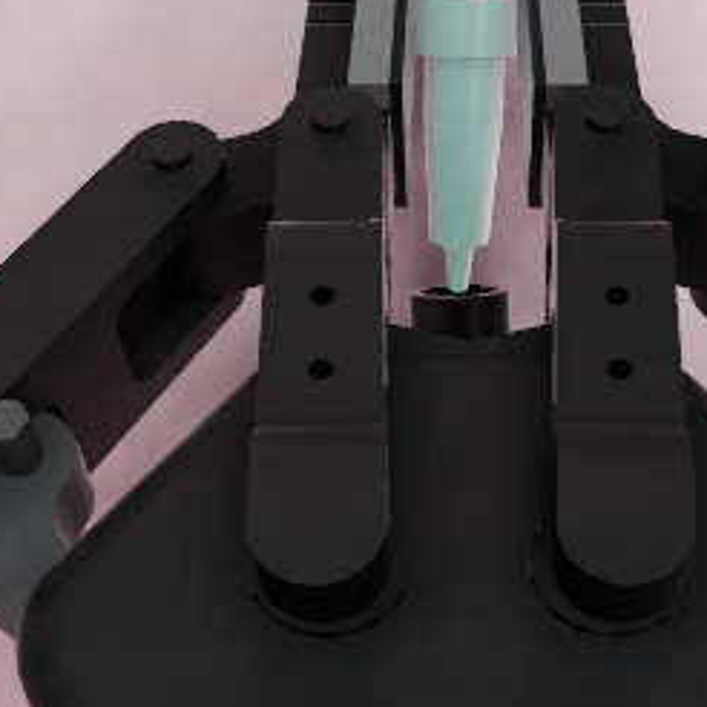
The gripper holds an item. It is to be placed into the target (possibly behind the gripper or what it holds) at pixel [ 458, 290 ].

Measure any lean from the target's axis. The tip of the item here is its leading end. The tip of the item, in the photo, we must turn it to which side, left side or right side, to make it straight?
right
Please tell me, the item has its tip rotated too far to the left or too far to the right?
Too far to the left.
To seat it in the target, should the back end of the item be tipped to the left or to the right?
left
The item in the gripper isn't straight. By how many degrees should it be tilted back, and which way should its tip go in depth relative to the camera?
8°, tip toward the camera
